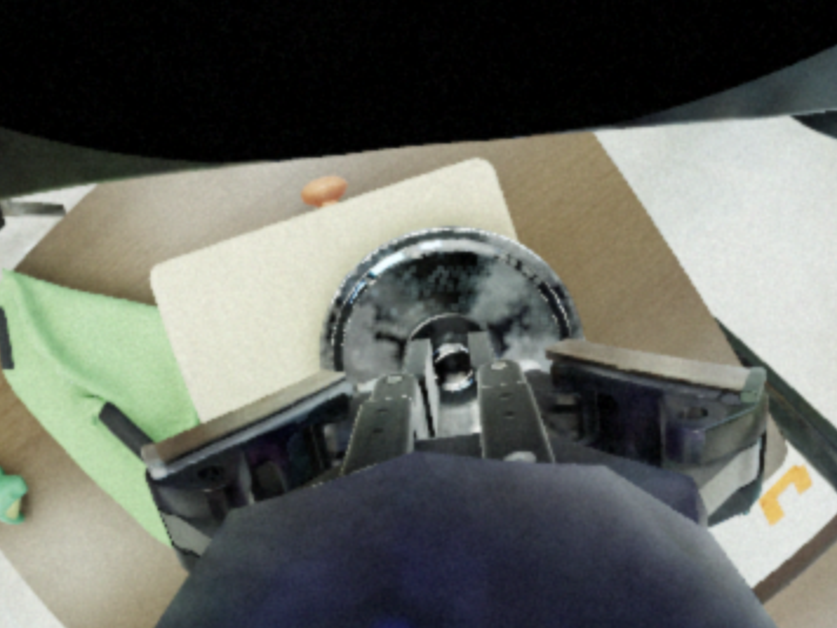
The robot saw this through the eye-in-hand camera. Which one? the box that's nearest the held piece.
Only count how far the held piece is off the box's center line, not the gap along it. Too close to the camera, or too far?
Too close.
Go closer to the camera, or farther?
Farther.
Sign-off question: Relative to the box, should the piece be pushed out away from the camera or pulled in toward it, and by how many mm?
Out away from the camera, 25.6 mm
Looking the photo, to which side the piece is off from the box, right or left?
Right
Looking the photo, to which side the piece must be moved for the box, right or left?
Left
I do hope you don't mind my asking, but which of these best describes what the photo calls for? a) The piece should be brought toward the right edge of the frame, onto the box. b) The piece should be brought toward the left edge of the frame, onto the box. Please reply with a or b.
b
